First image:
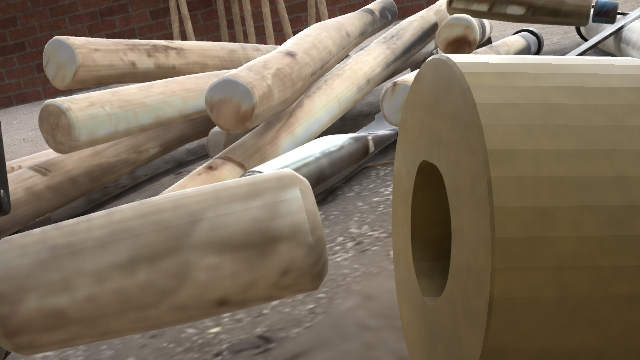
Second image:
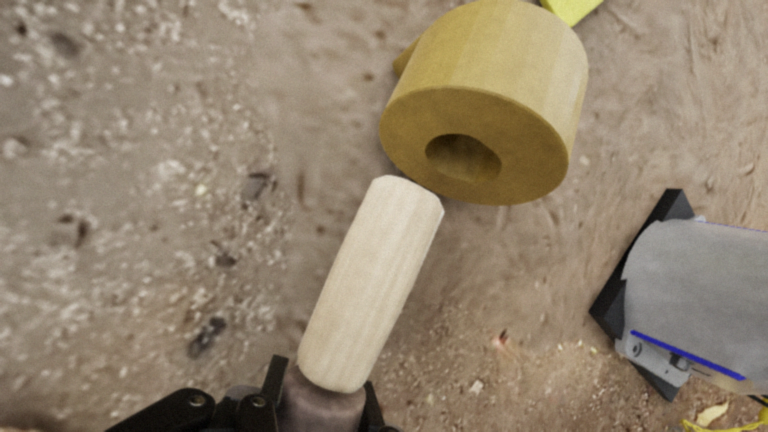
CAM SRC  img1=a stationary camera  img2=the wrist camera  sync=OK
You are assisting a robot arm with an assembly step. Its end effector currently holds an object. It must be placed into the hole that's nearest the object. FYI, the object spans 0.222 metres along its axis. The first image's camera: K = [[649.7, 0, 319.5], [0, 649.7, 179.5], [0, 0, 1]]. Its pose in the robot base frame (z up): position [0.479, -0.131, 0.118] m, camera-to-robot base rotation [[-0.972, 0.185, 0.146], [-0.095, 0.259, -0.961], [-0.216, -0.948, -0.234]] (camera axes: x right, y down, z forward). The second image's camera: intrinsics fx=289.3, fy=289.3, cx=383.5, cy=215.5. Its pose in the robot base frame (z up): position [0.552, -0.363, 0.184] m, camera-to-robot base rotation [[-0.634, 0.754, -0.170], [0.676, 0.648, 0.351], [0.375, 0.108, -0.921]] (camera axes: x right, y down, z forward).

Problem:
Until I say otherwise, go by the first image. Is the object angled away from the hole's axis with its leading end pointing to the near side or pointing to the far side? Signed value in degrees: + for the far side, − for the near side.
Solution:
3
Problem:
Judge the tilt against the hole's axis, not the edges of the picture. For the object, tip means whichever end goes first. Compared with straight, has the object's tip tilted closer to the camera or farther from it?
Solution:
Farther from the camera.
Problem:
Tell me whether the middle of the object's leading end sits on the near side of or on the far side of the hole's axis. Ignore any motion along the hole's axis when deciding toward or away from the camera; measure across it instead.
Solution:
Far side
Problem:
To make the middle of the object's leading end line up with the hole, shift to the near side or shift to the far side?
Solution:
Near side
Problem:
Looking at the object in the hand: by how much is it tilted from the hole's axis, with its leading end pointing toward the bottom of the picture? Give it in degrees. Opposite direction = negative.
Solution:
-14
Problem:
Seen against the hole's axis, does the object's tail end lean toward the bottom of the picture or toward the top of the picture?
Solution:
Down
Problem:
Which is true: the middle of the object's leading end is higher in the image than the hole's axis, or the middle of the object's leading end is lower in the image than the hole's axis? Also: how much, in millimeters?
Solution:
2 mm higher
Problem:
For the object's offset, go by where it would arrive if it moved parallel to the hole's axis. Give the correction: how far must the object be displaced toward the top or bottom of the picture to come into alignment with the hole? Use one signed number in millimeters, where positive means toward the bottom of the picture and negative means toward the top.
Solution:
+2 mm
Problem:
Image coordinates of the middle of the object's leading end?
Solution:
(317, 223)
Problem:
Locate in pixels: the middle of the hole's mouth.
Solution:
(428, 230)
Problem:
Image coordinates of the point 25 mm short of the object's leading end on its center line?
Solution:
(236, 244)
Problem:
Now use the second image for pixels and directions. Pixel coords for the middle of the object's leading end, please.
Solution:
(409, 187)
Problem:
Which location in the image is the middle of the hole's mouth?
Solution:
(462, 160)
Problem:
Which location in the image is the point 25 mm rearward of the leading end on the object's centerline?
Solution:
(390, 235)
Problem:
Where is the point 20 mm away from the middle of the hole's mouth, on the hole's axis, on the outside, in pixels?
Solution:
(450, 192)
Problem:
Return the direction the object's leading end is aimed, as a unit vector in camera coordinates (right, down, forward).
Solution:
[0.37, -0.93, 0.07]
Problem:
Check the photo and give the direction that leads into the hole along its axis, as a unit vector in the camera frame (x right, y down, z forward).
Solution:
[0.38, -0.87, 0.31]
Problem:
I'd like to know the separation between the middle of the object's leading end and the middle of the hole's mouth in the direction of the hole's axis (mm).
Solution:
28
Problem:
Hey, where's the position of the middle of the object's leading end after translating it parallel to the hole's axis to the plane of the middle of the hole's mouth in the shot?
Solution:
(429, 140)
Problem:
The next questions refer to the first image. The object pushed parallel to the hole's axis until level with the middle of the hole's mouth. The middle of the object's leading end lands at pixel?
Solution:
(410, 222)
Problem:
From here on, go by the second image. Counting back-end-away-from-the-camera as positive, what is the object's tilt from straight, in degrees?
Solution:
14 degrees
